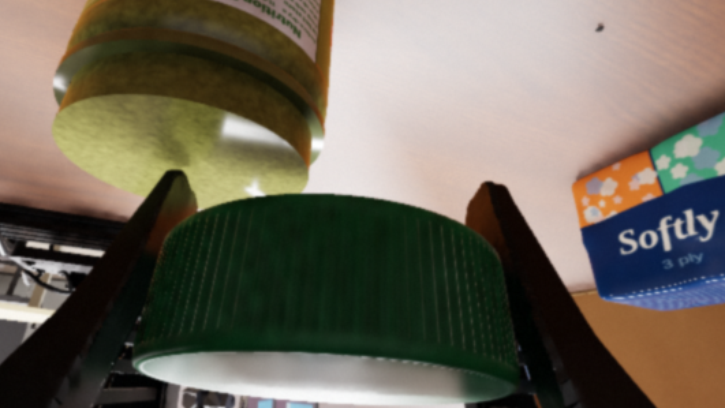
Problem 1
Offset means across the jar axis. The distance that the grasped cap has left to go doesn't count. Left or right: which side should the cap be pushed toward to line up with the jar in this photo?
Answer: left

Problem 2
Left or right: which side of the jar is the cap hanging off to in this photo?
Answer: right

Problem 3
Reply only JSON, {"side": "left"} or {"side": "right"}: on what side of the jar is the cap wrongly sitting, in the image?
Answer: {"side": "right"}

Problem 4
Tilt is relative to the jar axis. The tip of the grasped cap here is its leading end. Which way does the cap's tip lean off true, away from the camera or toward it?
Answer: Away

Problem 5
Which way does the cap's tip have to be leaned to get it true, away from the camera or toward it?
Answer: Toward

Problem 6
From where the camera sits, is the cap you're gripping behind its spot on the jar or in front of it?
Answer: In front

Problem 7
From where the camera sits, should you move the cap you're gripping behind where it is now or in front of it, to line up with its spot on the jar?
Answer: Behind
